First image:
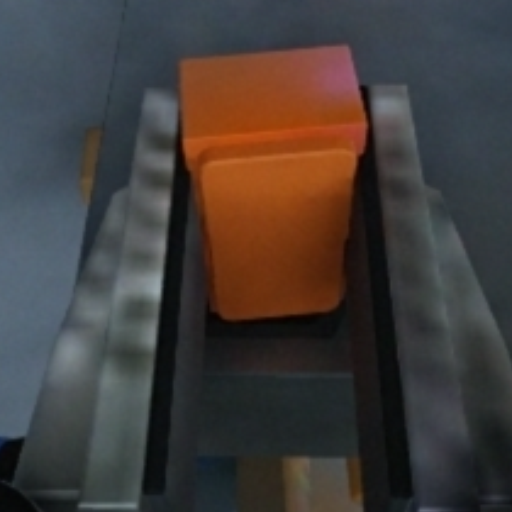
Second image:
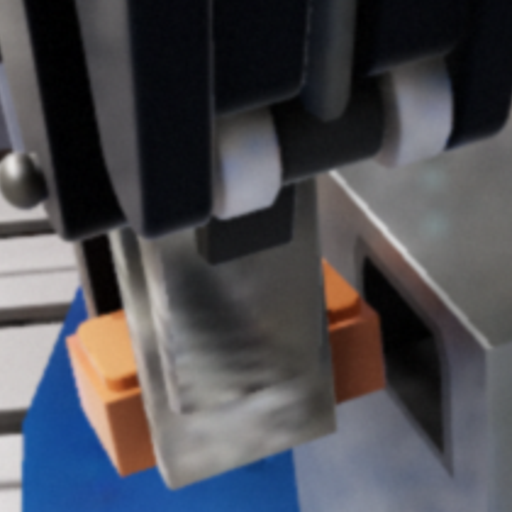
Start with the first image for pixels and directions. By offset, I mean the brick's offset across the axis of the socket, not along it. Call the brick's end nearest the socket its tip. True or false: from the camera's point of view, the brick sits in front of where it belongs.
True
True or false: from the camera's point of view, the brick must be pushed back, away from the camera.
True
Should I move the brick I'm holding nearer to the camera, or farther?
I should move it farther.
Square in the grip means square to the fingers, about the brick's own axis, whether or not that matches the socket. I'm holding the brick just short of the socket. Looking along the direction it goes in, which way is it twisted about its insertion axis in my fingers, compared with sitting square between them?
Counterclockwise
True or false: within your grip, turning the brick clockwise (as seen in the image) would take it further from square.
False
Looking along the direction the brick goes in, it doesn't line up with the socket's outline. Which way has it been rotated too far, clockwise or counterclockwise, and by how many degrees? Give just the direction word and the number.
counterclockwise 6
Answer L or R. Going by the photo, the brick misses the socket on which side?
R
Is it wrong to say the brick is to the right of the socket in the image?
No
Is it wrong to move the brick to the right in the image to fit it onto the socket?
Yes
